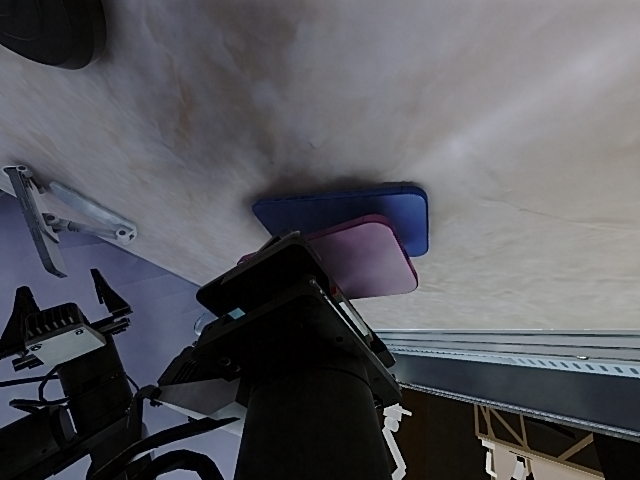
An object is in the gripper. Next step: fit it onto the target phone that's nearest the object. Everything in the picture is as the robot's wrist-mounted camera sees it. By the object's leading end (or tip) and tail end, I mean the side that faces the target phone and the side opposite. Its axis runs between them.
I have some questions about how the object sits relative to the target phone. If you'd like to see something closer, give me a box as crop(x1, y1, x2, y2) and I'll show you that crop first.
crop(140, 50, 450, 360)
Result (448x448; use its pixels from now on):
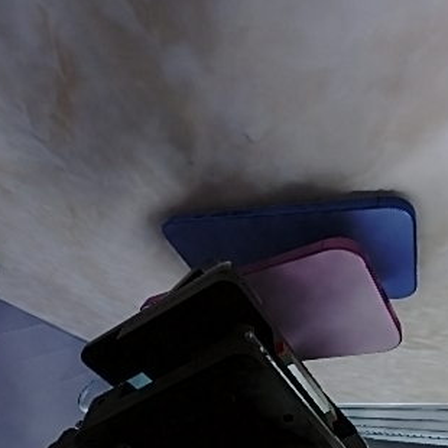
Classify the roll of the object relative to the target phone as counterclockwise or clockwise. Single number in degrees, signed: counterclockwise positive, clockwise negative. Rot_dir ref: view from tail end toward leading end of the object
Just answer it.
14.7
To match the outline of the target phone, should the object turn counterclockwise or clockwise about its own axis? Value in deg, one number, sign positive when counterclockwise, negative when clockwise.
-14.7
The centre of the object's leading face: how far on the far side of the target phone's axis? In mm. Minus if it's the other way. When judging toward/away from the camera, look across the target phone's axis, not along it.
17
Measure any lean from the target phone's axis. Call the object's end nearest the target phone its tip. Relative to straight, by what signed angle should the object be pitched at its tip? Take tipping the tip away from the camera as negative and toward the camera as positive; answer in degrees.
+12.8°
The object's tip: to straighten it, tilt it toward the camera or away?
Toward, by 12.8°.
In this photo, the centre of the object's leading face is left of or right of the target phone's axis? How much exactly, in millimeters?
left, 1 mm
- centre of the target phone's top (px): (278, 260)
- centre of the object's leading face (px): (256, 316)
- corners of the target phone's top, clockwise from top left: (152, 223), (416, 204), (416, 302), (206, 290)
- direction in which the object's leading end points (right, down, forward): [0.27, -0.65, 0.71]
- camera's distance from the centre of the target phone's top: 19.0 cm
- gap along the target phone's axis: 31 mm
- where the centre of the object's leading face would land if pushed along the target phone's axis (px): (271, 274)
